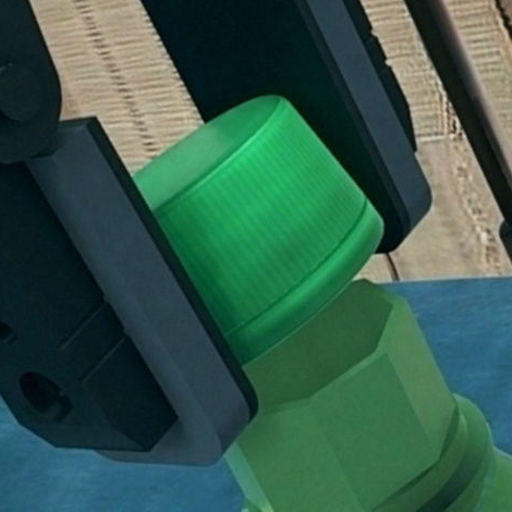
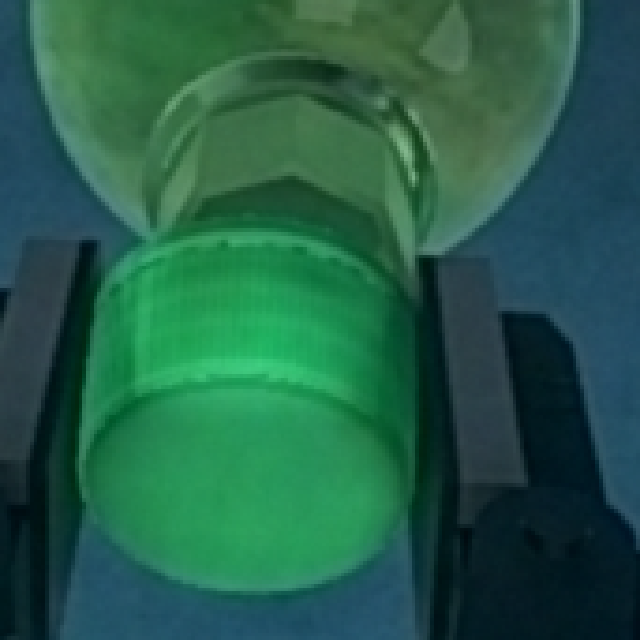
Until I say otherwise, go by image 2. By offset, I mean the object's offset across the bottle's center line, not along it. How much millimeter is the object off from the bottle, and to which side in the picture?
2.0 mm to the left
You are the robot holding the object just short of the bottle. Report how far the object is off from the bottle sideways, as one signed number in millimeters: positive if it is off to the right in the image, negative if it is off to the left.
-2.0 mm
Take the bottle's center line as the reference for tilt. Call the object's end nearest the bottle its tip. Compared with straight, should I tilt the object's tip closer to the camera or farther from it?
Farther from the camera.
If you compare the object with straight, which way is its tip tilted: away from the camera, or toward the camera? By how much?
Toward the camera, 14.1 degrees
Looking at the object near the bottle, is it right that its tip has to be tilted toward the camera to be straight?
No
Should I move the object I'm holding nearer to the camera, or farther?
I should move it nearer.
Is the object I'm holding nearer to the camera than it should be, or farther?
It's farther than it should be.
